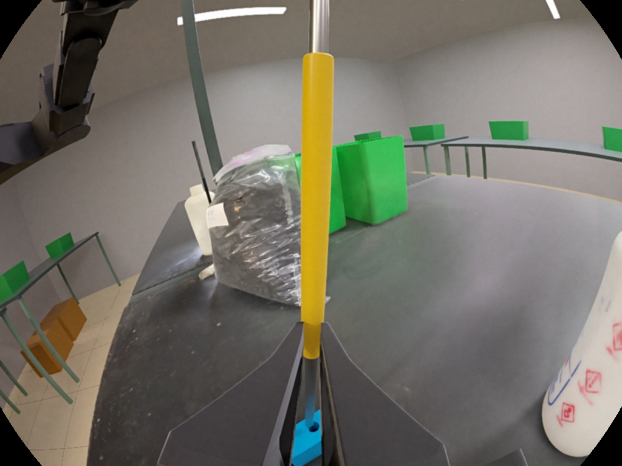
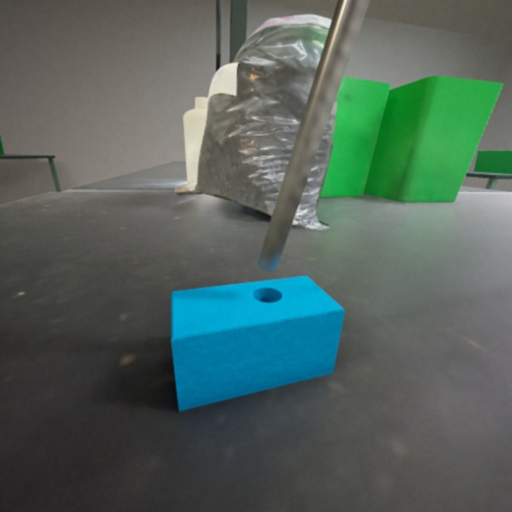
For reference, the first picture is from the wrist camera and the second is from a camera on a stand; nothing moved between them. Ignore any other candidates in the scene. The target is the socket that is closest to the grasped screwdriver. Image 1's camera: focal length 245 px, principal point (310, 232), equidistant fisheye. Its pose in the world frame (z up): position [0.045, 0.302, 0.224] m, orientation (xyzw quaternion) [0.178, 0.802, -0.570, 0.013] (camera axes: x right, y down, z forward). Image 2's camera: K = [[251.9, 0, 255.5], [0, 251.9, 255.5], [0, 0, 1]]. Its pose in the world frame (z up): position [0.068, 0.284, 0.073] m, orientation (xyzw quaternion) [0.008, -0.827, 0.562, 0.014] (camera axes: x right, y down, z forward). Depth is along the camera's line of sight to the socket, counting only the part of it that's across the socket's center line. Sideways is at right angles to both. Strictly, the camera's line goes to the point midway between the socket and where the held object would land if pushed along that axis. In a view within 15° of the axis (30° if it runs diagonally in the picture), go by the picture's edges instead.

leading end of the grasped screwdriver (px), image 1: (309, 423)
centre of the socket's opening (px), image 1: (312, 426)
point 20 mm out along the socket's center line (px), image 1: (307, 417)
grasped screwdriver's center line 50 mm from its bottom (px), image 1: (310, 394)
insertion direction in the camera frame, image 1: [0.22, 0.91, 0.35]
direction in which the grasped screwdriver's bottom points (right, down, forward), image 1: [-0.02, 0.93, 0.38]
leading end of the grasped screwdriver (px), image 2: (266, 267)
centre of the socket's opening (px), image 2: (267, 294)
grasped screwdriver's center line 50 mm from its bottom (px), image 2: (322, 94)
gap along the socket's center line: 0.0117 m
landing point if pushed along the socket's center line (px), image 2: (264, 297)
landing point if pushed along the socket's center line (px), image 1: (312, 429)

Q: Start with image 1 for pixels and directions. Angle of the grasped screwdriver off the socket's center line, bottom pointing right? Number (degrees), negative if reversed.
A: -12

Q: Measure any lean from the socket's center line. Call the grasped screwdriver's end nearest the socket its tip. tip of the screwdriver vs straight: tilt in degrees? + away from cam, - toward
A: +7°

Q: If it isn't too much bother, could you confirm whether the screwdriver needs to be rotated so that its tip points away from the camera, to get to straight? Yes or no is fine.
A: No

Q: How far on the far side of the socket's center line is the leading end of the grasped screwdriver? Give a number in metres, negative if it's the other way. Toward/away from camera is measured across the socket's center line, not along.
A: -0.0020

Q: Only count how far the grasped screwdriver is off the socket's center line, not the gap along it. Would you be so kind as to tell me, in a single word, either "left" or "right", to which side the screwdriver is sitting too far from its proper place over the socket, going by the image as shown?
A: left

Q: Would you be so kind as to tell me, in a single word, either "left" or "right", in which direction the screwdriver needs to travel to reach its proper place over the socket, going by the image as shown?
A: right

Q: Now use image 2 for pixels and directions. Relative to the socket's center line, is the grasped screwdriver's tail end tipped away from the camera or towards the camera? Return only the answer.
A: towards
